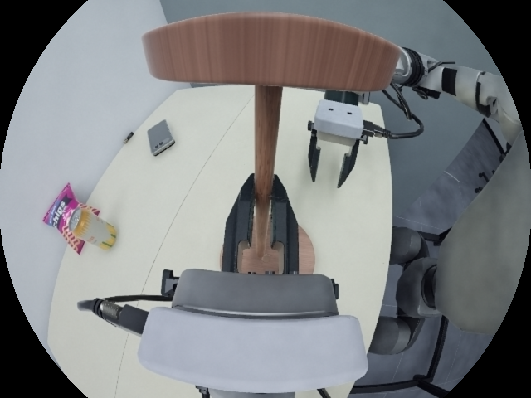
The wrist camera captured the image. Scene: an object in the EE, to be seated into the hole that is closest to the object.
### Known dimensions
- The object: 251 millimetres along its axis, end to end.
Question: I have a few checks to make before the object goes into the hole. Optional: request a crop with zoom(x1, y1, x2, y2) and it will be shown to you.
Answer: zoom(200, 210, 300, 310)
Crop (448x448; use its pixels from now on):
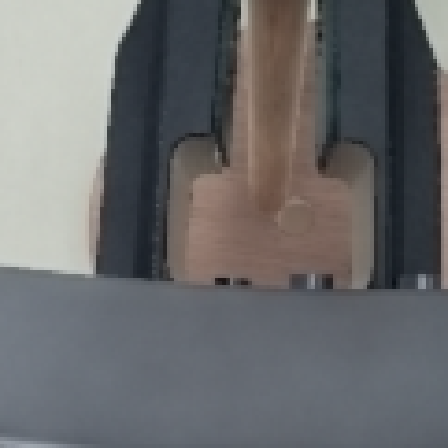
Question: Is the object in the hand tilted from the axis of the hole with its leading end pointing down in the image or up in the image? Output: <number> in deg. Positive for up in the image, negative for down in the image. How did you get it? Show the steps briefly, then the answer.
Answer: Leading end at [269, 196]
50 mm back along its center line: [272, 140]
If it were straight, that would be at [242, 155]
The difference has a component of 15.3 px up in the image
At about 3.71 px/mm, that's 15.3 / 3.71 = 4.1 mm
Its rear end leans asin(4.1 / 50) = 5° that way, so its leading end points down in the image
=> -5
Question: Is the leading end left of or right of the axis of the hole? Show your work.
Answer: Leading end at [269, 196], hole at [294, 215]
Gap along the axis ≈ 17.1 mm
Pushed straight in, it lands at [276, 206]
Its miss has a component of 18.3 px left
Scale that way ≈ 2.99 px/mm
Offset = 18.3 / 2.99 = 6.1 mm
=> left
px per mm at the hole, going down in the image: 2.9
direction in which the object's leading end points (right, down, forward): [-0.04, 0.56, 0.83]
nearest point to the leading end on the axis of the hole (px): [288, 205]
